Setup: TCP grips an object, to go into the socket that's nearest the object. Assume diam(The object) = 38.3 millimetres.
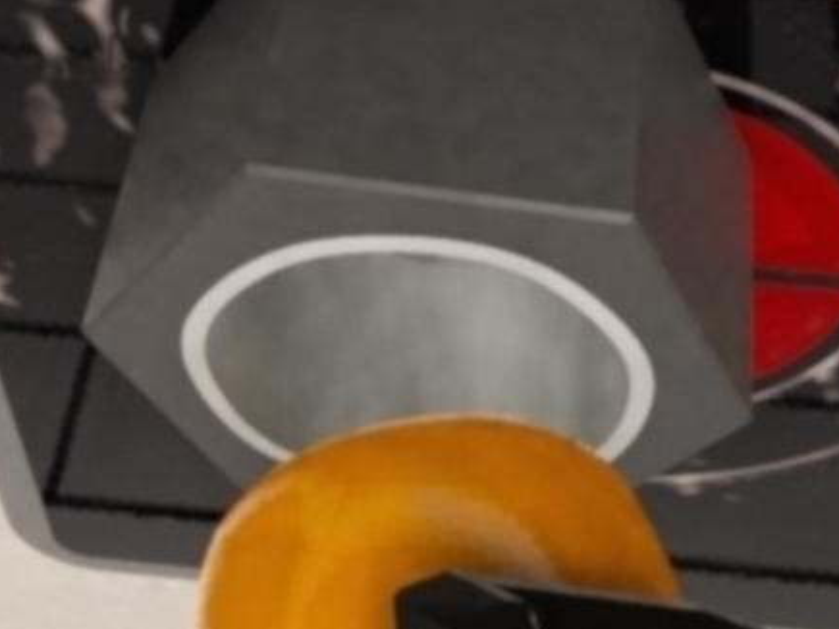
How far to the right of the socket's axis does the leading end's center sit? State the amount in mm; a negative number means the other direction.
+1.0
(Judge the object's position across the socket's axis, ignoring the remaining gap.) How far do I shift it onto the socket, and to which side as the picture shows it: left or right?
1.0 mm to the left
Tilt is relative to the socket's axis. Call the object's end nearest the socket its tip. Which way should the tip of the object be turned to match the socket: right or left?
Right
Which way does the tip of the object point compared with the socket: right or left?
Left
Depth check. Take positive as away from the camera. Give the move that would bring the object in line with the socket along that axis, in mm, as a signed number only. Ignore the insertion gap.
+11.3
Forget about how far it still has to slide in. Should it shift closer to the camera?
No
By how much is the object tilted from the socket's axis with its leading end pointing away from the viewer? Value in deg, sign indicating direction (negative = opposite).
-3
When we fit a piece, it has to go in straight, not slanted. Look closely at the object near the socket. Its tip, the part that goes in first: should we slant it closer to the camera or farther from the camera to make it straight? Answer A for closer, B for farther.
B
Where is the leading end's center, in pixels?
(411, 492)
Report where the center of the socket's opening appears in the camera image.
(415, 380)
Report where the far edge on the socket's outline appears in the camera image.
(401, 487)
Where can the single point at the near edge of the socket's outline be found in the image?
(432, 250)
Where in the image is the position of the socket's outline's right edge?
(628, 409)
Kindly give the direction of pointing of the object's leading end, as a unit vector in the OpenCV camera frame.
[-0.16, -0.83, 0.54]
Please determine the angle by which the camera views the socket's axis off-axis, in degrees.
57°
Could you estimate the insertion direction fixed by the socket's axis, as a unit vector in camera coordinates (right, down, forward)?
[0.11, -0.79, 0.60]
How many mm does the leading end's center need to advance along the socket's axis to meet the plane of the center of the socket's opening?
18.3 mm
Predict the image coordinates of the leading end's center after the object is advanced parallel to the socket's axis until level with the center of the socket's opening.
(435, 310)
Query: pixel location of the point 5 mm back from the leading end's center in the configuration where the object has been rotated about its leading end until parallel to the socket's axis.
(404, 547)
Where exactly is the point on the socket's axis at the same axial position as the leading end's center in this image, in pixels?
(391, 556)
